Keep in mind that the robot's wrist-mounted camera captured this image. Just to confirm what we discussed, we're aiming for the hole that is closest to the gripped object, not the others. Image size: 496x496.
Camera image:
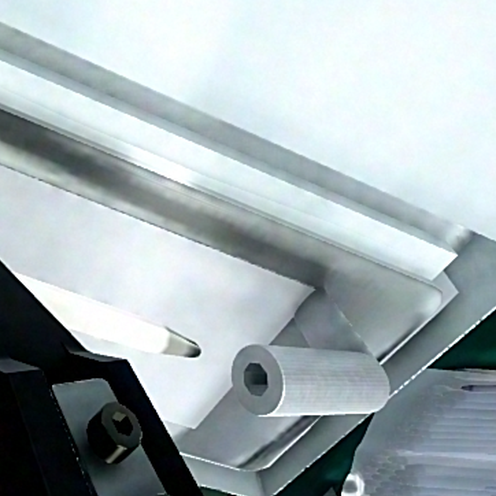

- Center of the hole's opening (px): (255, 379)
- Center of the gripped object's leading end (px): (197, 351)
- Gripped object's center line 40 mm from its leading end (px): (68, 309)
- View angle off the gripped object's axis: 46 degrees
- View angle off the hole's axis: 43 degrees
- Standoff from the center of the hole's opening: 23.8 mm
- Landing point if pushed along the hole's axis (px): (262, 355)
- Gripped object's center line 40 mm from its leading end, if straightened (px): (55, 343)
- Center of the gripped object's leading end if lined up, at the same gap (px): (190, 377)
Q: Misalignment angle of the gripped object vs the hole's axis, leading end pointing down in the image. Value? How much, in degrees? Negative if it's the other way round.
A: 10
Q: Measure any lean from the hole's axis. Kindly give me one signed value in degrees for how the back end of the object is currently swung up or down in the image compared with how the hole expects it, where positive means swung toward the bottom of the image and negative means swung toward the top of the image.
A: -10°
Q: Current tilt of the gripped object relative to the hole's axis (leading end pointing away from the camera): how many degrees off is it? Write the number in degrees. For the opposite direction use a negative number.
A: 6
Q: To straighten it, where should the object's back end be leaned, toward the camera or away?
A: It should be leaned away from the camera.
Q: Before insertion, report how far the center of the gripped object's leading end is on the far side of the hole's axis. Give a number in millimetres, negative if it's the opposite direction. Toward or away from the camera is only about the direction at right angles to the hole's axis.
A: -3.2
